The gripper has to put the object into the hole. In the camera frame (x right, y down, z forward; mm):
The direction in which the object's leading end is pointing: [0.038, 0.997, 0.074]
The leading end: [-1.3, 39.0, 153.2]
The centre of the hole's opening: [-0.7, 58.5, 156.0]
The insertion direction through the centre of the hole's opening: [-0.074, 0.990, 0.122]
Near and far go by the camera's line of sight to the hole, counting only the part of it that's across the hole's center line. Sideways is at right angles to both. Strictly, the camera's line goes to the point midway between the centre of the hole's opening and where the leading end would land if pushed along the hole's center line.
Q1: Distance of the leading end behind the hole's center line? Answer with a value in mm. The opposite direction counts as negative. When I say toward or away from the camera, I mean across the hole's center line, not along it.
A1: 0
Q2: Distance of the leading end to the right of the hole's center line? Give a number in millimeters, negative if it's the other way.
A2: -2
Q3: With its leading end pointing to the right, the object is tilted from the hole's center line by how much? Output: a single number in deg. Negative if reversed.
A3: +6
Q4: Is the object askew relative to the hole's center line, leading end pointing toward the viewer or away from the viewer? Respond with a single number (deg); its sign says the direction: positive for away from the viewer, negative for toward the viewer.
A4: -3
